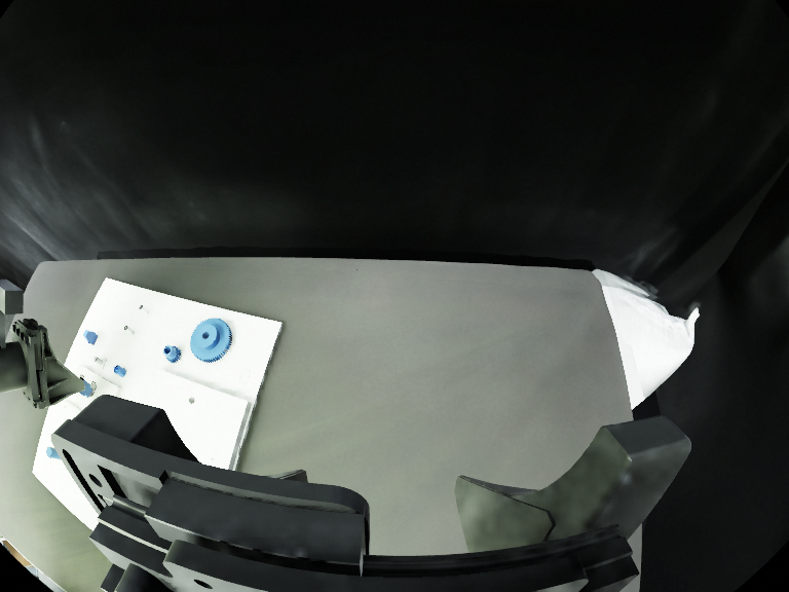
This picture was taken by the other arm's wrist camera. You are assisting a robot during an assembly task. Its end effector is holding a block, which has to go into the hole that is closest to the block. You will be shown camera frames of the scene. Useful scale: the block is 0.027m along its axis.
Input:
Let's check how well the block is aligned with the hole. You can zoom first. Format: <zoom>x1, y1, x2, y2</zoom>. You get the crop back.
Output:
<zoom>40, 340, 150, 450</zoom>
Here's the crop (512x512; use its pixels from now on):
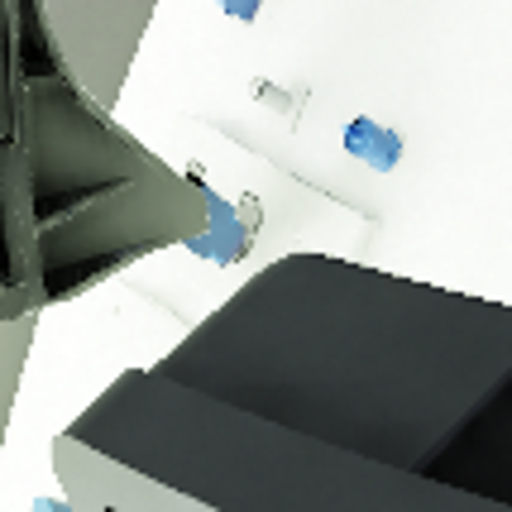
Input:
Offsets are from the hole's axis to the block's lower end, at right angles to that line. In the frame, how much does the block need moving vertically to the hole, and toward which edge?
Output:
6.8 mm, toward the top edge
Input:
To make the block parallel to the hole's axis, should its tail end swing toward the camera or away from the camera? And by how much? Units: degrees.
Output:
Can't tell exactly from this view: somewhere between 7° toward and 24° away. A closer look or another angle would help.
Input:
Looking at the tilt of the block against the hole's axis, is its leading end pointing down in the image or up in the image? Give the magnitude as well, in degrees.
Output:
Unclear from this view: somewhere between 3° down and 34° down. A closer look or another angle would help.
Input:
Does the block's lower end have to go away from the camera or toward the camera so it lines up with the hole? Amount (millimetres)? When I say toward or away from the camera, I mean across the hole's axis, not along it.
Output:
Hard to tell from this view: somewhere between 2.0 mm toward and 9.0 mm away. A closer look or another angle would help.
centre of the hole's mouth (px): (243, 228)
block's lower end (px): (232, 246)
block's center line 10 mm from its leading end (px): (213, 229)
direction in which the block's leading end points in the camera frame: [-0.01, 0.68, 0.73]
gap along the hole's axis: 6.7 mm
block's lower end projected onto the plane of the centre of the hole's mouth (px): (245, 252)
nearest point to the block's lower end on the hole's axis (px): (229, 222)
